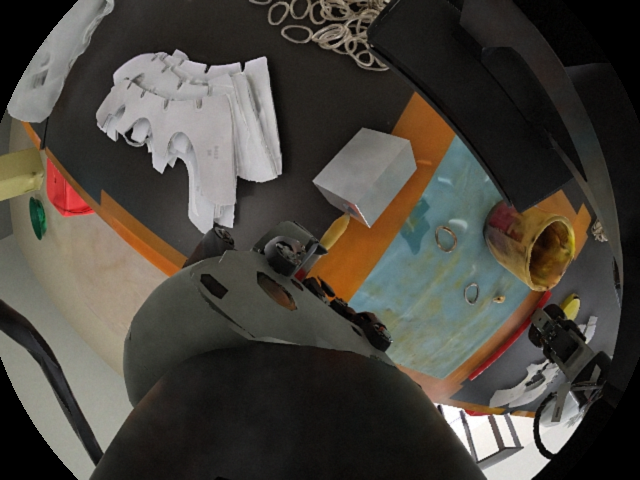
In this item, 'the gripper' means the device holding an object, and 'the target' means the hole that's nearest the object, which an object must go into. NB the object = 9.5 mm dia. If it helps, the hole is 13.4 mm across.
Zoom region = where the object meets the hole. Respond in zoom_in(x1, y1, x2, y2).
zoom_in(290, 180, 390, 280)
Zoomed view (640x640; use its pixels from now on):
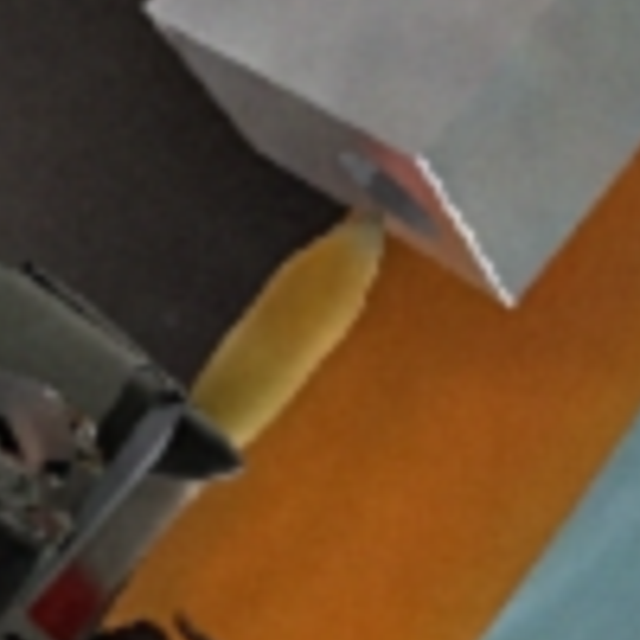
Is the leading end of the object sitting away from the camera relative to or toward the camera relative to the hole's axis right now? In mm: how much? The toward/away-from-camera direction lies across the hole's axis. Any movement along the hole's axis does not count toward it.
Unclear from this view: probably between 4.0 mm away and 17.0 mm away. I'd look again from closer, or from another side.
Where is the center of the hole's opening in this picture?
(392, 196)
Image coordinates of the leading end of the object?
(385, 211)
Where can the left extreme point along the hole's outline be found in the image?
(340, 153)
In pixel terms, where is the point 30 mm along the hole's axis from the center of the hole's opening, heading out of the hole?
(200, 422)
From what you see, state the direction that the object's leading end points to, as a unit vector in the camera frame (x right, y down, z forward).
[0.63, -0.77, 0.10]
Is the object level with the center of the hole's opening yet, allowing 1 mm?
yes
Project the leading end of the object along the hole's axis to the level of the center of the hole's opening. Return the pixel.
(386, 210)
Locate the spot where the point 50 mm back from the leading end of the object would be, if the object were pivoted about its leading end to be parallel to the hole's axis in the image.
(78, 573)
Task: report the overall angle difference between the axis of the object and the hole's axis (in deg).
4°
